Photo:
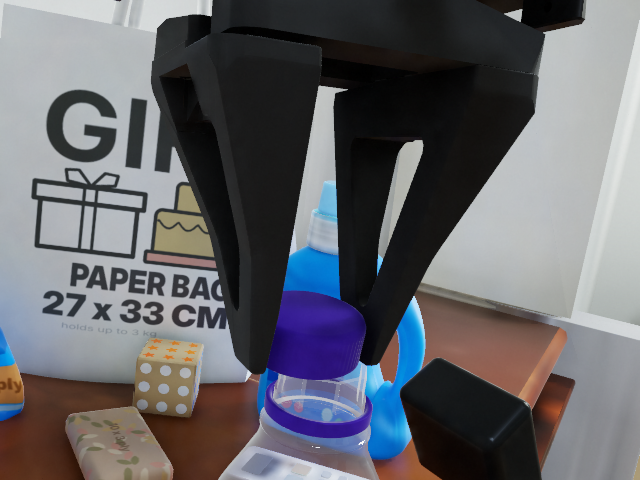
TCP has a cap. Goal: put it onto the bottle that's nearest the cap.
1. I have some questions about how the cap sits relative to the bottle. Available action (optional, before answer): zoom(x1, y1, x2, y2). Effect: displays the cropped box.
zoom(130, 210, 400, 480)
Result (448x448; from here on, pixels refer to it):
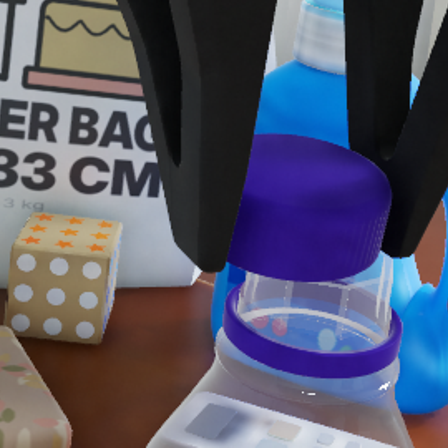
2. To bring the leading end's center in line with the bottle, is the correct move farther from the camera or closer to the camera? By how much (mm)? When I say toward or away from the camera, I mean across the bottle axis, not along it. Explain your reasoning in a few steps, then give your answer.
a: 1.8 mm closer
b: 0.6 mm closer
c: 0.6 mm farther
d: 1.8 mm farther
Leading end at [287, 233], bottle at [322, 255]
Gap along the axis ≈ 3.4 mm
Pushed straight on, it lands at [284, 253]
Its miss has a component of 4.3 px closer to the camera
Scale that way ≈ 2.38 px/mm
Offset = 4.3 / 2.38 = 1.8 mm
Answer: d
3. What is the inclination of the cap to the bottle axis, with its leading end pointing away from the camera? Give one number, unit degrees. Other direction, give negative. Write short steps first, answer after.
Leading end at [287, 233]
10 mm back along its center line: [297, 176]
If it were straight, that would be at [296, 173]
The difference has a component of 2.3 px closer to the camera
At about 1.98 px/mm, that's 2.3 / 1.98 = 1.2 mm
Its upper end leans asin(1.2 / 10) = 7° that way, so its leading end points farther from the camera
Answer: 7
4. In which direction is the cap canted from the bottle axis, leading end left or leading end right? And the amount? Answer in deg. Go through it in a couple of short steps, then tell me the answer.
Leading end at [287, 233]
10 mm back along its center line: [297, 176]
If it were straight, that would be at [296, 173]
The difference has a component of 1.1 px right
At about 6.4 px/mm, that's 1.1 / 6.4 = 0.2 mm
Its upper end leans asin(0.2 / 10) = 1° that way, so its leading end points left
Answer: 1° left
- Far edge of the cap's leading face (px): [295, 194]
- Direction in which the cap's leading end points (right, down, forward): [-0.16, 0.94, 0.30]
